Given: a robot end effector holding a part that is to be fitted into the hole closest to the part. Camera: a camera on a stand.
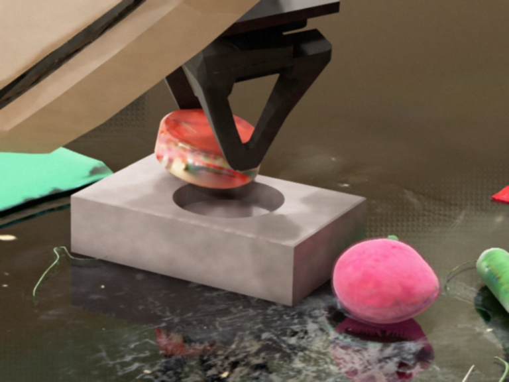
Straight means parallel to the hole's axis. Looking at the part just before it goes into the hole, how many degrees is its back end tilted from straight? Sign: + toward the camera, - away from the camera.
+9.5°
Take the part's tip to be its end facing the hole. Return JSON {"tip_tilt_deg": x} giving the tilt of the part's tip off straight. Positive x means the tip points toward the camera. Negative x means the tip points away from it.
{"tip_tilt_deg": -9.5}
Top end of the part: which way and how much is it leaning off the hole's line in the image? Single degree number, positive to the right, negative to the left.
10.4°
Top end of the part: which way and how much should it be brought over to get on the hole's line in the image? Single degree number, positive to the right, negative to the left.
-10.4°
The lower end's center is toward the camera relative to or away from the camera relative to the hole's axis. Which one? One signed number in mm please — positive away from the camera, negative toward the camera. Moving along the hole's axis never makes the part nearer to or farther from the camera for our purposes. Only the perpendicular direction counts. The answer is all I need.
23.6
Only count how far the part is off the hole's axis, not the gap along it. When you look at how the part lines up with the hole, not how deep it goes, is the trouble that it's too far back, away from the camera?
Yes
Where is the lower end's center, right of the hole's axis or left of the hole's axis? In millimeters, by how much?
11.4 mm left
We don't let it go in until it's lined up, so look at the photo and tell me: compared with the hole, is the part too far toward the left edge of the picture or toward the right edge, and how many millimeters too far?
Toward the left edge, 11.4 mm
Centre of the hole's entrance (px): [228, 197]
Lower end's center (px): [206, 163]
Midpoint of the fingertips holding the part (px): [221, 144]
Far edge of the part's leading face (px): [208, 139]
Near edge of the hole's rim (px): [228, 217]
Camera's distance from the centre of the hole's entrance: 88.9 cm
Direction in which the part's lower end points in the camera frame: [-0.21, 0.85, 0.48]
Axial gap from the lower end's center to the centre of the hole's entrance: 9.3 mm
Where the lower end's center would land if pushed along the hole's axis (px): [205, 180]
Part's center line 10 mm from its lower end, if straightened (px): [206, 143]
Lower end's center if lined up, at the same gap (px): [229, 179]
